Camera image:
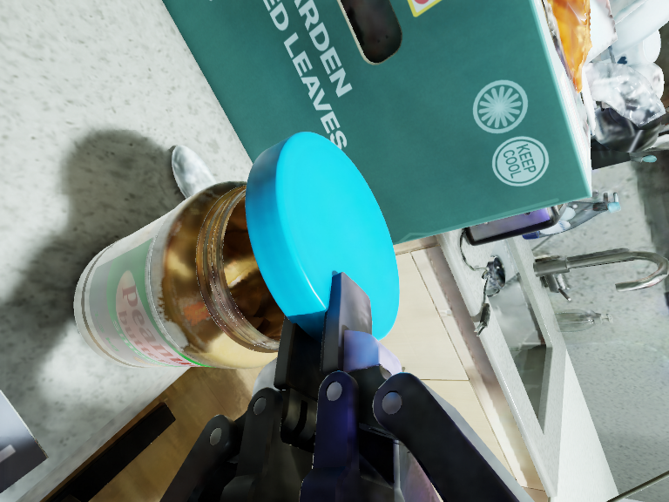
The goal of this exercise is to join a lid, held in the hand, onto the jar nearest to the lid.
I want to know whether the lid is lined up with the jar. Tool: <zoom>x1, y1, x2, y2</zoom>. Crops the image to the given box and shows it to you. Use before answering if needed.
<zoom>150, 90, 460, 400</zoom>
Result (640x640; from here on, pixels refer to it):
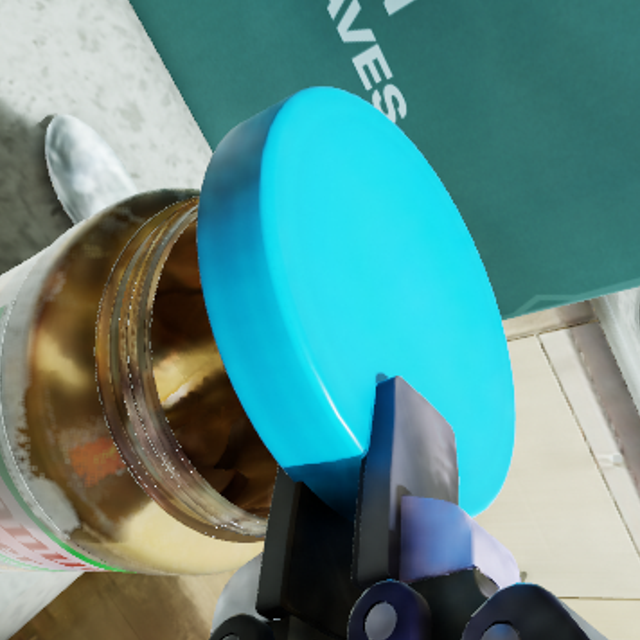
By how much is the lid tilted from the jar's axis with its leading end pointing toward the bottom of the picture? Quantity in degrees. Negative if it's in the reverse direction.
+5
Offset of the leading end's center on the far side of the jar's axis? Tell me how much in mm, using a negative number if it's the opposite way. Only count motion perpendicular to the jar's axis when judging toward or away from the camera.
-6.6
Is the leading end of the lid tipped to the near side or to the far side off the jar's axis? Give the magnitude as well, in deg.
11 degrees to the near side
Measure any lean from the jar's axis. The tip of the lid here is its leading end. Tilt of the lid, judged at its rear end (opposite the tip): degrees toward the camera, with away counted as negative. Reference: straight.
-11°
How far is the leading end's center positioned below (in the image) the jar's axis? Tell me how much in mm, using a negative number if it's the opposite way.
-3.6
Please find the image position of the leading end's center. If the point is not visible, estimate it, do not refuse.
(354, 317)
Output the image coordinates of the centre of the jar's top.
(291, 350)
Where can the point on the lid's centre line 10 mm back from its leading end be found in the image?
(392, 302)
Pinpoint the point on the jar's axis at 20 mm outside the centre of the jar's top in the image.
(348, 335)
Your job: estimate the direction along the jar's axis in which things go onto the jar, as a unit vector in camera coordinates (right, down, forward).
[-0.74, 0.20, 0.64]
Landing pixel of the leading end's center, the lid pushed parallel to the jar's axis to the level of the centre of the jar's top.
(268, 342)
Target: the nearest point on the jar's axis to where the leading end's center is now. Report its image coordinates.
(377, 327)
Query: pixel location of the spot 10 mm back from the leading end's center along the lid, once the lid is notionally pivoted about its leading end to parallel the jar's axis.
(388, 307)
